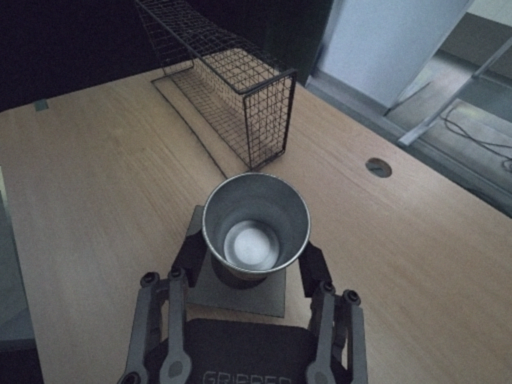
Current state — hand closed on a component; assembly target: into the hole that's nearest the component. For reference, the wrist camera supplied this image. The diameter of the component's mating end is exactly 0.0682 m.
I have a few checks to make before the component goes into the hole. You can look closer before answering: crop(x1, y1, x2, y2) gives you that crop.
crop(200, 180, 350, 330)
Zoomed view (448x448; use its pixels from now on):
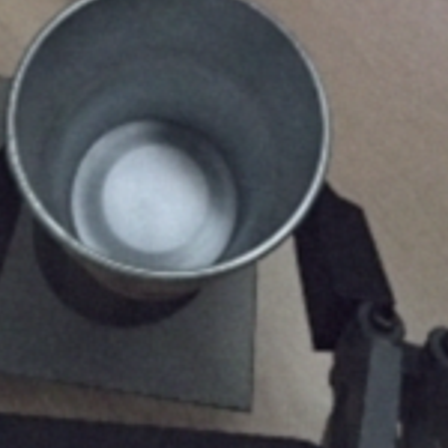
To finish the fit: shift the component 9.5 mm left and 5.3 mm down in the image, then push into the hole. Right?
Yes. It's already straight, so go ahead.
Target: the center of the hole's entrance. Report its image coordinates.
(128, 220)
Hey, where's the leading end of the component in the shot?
(155, 198)
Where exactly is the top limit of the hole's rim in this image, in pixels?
(132, 131)
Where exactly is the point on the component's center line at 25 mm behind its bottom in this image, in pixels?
(158, 178)
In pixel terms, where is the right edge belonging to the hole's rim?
(222, 222)
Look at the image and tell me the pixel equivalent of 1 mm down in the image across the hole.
2.7
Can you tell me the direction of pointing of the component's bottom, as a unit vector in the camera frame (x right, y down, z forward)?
[-0.06, 0.52, 0.85]
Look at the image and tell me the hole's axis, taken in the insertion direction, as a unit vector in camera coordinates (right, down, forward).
[-0.06, 0.52, 0.85]
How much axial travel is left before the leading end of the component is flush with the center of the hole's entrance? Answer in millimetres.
Can't tell exactly from nearly end-on: roughly 0 to 22 mm. A side view would settle it.
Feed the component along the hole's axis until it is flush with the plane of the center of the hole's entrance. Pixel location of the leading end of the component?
(153, 207)
